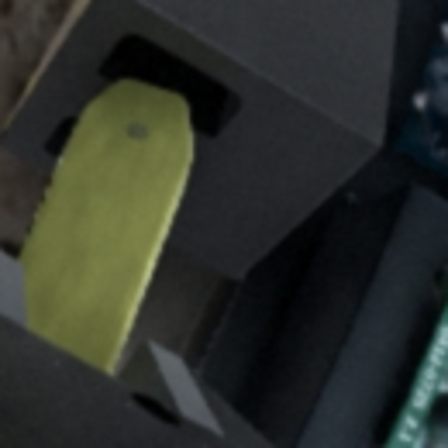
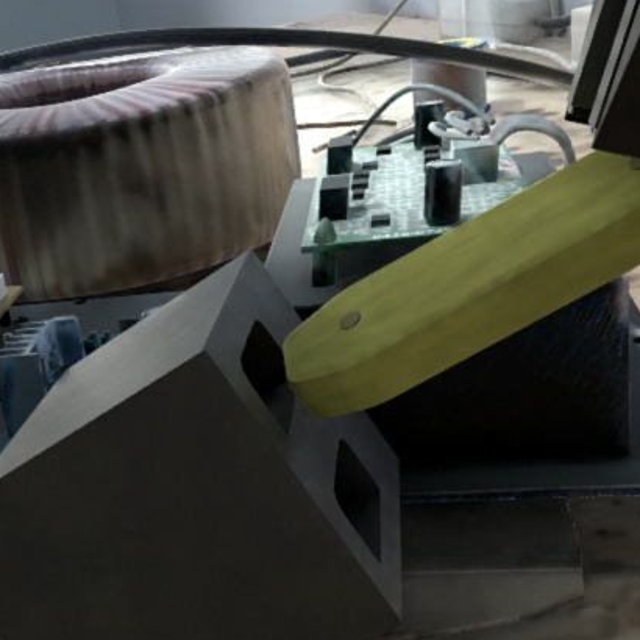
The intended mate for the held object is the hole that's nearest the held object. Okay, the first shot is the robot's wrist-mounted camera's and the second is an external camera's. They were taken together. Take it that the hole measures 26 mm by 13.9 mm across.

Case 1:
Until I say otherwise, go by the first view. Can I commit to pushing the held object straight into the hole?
Not yet. Swing the held object's back end 3 deg closer to the camera, pivoting on its leading end. Twist it 19 deg clockwise, as seen from its back end. Move the held object 2.5 mm right and 2.2 mm closer to the camera. Then guide it straight in.
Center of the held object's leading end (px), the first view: (151, 98)
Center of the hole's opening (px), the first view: (171, 85)
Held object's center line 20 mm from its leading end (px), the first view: (119, 175)
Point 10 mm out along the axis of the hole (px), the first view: (158, 120)
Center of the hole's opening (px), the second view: (270, 371)
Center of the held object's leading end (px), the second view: (293, 379)
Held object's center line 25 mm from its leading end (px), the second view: (433, 305)
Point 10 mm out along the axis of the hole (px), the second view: (322, 340)
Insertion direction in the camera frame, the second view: [-0.79, 0.50, 0.37]
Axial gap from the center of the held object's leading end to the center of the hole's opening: 2.9 mm
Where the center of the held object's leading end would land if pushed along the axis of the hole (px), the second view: (278, 388)
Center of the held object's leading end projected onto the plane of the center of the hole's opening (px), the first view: (155, 88)
